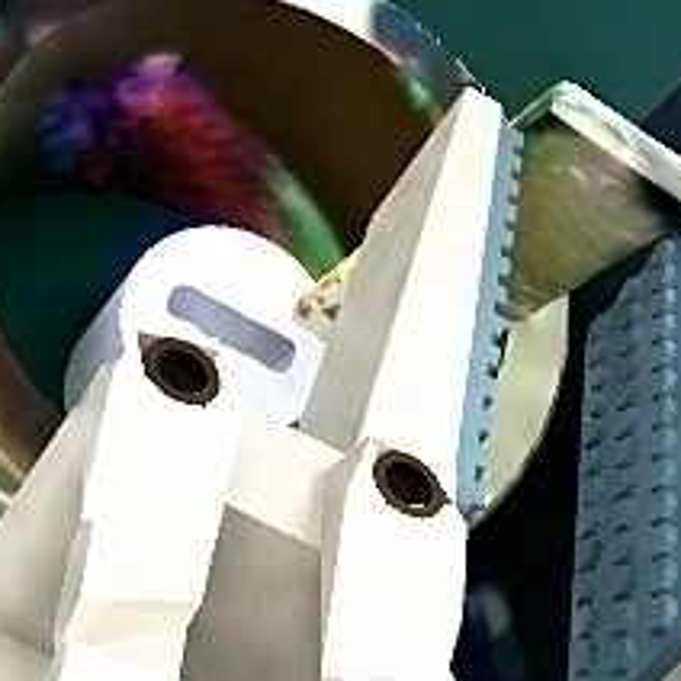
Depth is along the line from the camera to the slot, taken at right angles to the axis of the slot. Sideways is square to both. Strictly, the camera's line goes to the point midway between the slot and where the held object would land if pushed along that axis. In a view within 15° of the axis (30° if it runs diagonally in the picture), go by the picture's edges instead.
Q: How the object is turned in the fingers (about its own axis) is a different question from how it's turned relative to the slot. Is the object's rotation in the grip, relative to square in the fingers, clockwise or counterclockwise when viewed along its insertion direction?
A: Clockwise
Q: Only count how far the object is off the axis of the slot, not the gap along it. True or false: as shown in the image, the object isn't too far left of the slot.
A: True
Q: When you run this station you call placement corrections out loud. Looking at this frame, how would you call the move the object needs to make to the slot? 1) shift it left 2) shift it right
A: 1
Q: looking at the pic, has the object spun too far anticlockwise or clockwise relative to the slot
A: clockwise
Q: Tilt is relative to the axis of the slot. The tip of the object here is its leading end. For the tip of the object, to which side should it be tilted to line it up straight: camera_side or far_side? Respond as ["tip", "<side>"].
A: ["tip", "camera_side"]
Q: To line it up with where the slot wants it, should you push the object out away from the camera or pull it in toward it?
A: Push out
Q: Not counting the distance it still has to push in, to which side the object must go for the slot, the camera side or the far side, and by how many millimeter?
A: To the far side, 1 mm.
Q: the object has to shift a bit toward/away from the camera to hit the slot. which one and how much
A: away, 1 mm
